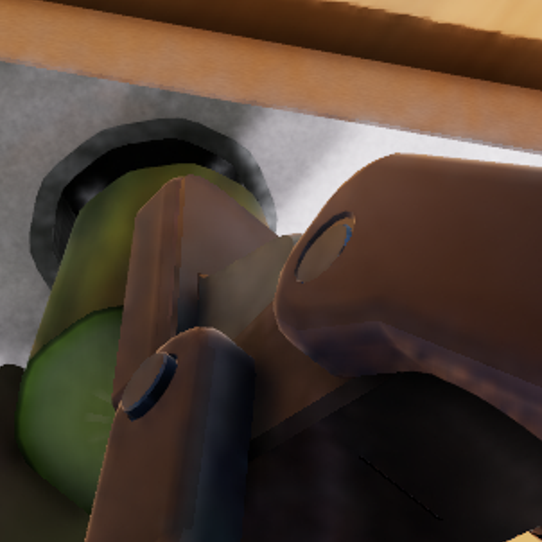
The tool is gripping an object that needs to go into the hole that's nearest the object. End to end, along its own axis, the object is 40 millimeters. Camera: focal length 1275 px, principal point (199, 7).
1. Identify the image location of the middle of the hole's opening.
(156, 234)
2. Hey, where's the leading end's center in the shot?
(173, 261)
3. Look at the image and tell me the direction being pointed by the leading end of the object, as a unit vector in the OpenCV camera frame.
[0.03, -0.22, 0.98]
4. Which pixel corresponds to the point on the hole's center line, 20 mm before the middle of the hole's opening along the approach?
(161, 301)
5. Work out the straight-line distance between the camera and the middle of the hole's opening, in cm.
17.7 cm
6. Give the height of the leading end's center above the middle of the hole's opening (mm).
8.8 mm
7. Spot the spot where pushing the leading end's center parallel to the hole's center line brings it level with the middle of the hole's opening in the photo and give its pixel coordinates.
(170, 234)
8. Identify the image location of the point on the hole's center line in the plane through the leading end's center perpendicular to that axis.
(158, 262)
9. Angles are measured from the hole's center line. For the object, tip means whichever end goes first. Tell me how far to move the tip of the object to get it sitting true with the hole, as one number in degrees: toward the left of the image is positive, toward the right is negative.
6°
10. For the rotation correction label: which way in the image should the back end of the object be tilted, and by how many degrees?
Right, 6°
